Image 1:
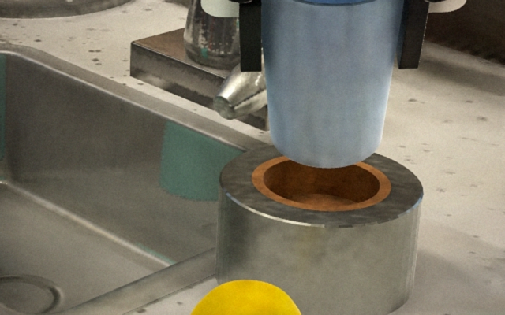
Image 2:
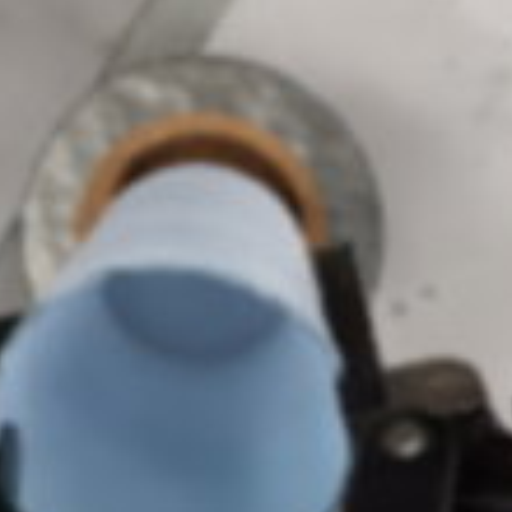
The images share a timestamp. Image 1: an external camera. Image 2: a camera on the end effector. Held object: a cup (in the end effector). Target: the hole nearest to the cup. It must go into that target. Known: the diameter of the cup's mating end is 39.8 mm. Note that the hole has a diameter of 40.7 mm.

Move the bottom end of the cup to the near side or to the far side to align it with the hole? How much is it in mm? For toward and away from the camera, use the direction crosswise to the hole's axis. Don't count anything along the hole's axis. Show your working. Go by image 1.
Leading end at (325, 135), hole at (321, 181)
Gap along the axis ≈ 18.6 mm
Pushed straight in, it lands at (321, 185)
Its miss has a component of 4.3 px to the near side
Scale that way ≈ 1.18 px/mm
Offset = 4.3 / 1.18 = 3.6 mm
So: far side, 3.6 mm
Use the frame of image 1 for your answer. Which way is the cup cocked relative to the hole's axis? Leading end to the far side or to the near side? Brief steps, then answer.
If it were straight, the cup would be seen about 68° from end-on
It's seen about 54° from end-on
Its tail end leans 68 - 54 = 14° to the near side, so its leading end points to the far side
So: far side
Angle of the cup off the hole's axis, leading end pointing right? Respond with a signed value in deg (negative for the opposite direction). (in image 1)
2
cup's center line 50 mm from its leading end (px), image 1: (330, 9)
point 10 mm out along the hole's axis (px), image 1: (323, 154)
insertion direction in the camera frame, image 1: [-0.05, 0.92, 0.39]
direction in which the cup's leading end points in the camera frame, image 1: [0.00, 0.80, 0.61]
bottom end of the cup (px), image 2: (198, 265)
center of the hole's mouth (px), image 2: (200, 237)
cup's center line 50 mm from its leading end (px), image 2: (178, 385)
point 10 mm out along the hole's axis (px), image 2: (197, 241)
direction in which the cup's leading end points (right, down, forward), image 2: [0.05, -0.23, 0.97]
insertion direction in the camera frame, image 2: [0.05, 0.02, 1.00]
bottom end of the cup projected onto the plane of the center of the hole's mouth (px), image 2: (204, 256)
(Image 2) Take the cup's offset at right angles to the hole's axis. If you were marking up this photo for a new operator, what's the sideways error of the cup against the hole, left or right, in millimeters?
Right, 0.8 mm
